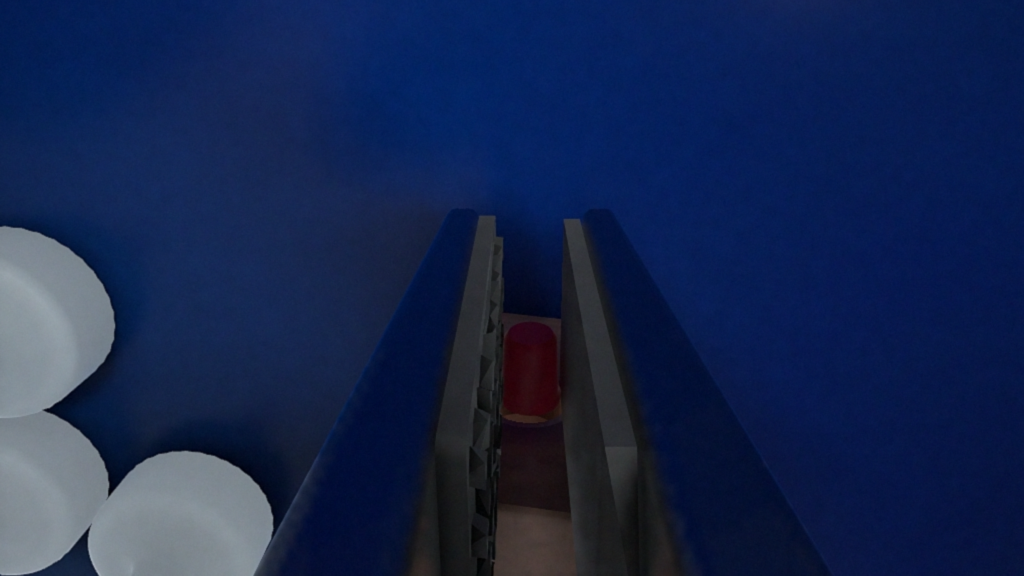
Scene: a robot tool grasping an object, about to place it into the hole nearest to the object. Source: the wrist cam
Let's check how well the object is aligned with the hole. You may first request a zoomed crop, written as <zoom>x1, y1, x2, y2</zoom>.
<zoom>450, 290, 700, 540</zoom>
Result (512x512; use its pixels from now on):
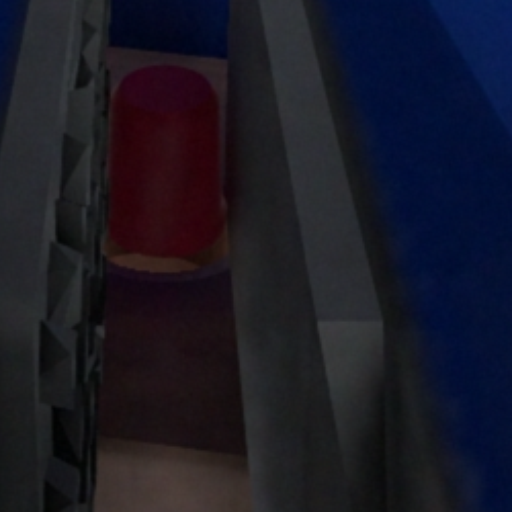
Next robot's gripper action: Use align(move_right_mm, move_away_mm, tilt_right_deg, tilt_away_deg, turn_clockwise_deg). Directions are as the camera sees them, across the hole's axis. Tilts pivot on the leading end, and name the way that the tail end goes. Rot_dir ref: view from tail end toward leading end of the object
align(-0.5, 7.9, 3, 5, 0)
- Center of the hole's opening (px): (156, 226)
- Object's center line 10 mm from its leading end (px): (164, 88)
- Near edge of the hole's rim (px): (152, 271)
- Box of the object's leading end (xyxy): [100, 183, 226, 258]
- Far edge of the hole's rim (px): (159, 186)
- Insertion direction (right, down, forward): [-0.06, 0.92, 0.38]
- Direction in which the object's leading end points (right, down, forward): [0.00, 0.89, 0.45]
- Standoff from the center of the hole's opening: 5.4 mm
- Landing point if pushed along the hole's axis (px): (158, 289)
